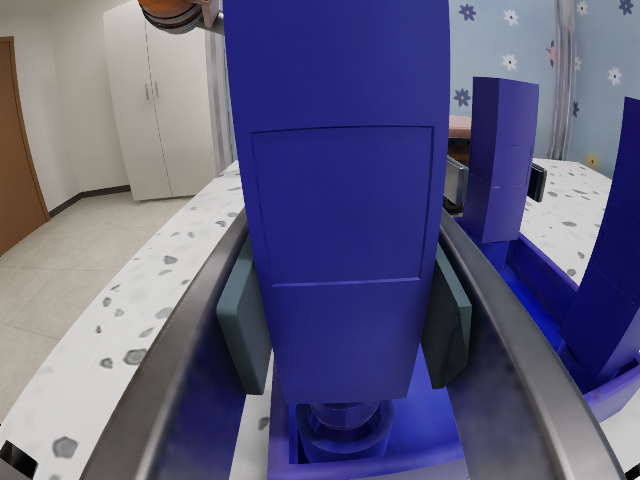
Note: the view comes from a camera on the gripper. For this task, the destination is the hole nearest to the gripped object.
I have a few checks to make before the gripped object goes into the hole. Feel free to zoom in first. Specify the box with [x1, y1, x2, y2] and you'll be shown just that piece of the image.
[210, 160, 530, 480]
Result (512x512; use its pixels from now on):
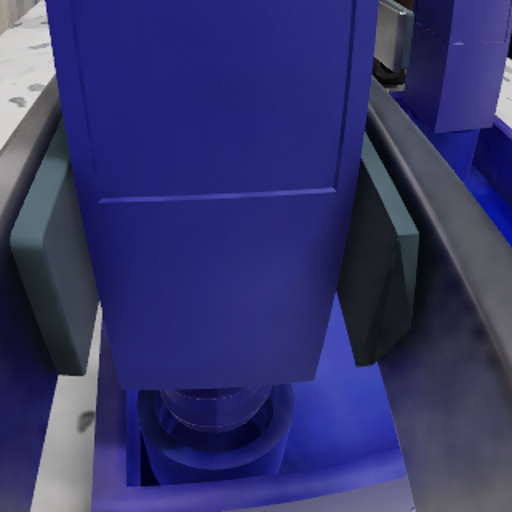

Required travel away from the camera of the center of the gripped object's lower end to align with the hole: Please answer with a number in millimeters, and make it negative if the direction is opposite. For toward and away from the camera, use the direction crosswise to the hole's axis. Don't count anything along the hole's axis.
-1.8

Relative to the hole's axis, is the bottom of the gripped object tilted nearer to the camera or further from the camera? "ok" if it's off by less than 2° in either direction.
ok

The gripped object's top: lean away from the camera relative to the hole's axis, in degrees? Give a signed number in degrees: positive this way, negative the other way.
0

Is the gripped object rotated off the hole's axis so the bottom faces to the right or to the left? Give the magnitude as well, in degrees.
left, 1°
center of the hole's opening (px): (215, 400)
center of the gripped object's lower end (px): (213, 392)
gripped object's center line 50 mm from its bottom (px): (212, 205)
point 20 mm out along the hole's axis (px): (214, 344)
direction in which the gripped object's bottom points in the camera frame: [0.05, 0.88, 0.48]

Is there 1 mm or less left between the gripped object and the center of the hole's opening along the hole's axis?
yes
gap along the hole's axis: 0.5 mm
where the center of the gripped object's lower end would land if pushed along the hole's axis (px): (213, 393)
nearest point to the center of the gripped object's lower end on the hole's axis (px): (215, 398)
